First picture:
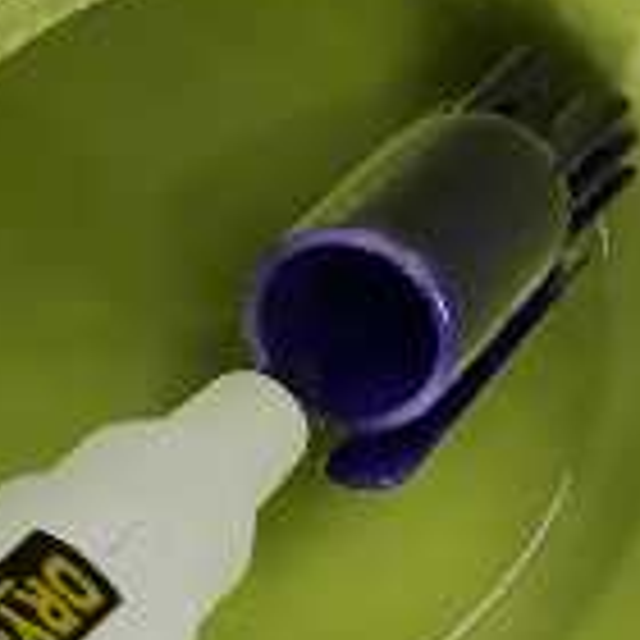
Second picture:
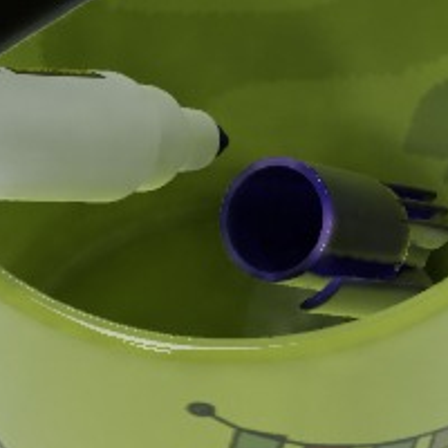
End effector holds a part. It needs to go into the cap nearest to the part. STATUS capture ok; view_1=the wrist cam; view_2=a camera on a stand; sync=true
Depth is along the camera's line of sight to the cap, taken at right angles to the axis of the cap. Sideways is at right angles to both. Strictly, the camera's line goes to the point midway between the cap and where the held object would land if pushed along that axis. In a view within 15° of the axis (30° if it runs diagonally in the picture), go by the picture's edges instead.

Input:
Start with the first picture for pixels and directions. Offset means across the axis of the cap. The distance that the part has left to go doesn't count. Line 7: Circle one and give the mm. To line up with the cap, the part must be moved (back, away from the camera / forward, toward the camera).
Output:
Back, away from the camera, 8.0 mm
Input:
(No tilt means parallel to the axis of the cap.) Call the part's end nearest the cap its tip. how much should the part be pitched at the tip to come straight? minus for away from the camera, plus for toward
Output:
-5°
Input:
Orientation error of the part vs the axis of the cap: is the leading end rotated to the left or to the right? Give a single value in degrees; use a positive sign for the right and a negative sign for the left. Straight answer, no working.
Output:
1
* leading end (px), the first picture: (311, 369)
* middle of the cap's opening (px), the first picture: (346, 331)
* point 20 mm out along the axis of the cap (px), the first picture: (224, 454)
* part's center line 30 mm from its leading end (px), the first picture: (68, 599)
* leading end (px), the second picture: (223, 141)
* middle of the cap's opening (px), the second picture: (274, 218)
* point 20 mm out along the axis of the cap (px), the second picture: (201, 204)
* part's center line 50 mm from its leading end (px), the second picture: (6, 132)
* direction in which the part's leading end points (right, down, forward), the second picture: [0.48, 0.03, 0.88]
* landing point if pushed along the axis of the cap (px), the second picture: (289, 155)
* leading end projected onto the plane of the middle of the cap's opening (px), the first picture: (419, 259)
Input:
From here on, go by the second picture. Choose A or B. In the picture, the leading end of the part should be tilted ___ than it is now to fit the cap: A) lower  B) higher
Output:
A
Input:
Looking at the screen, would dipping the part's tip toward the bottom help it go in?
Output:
Yes
